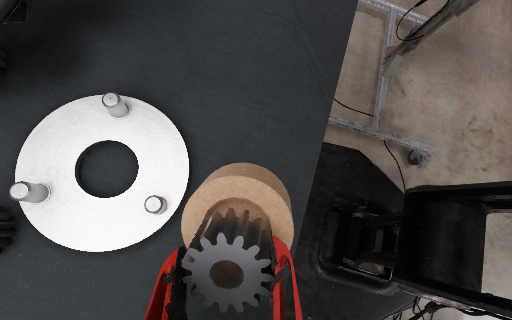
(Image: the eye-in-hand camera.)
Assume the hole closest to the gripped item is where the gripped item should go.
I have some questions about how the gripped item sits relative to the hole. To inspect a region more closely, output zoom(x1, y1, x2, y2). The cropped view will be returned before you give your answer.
zoom(160, 140, 300, 280)
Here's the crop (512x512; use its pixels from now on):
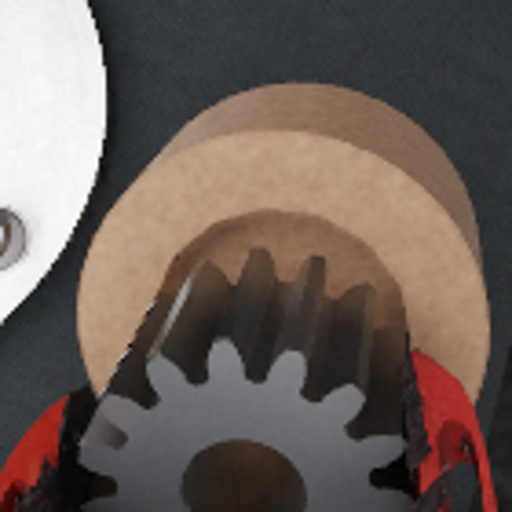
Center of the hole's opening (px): [280, 332]
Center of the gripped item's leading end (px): [274, 378]
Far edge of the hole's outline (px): [247, 443]
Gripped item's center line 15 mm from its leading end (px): [257, 441]
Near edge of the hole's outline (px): [315, 214]
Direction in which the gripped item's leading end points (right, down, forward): [0.08, -0.27, 0.96]
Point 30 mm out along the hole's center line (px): [249, 430]
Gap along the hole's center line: 22.4 mm
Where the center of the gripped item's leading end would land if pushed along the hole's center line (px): [294, 311]
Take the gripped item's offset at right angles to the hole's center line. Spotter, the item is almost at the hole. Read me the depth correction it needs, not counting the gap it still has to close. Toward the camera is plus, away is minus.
-4.5 mm
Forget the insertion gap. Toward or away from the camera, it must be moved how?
Away from the camera
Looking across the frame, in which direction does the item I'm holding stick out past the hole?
To the right.
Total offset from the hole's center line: 4.7 mm
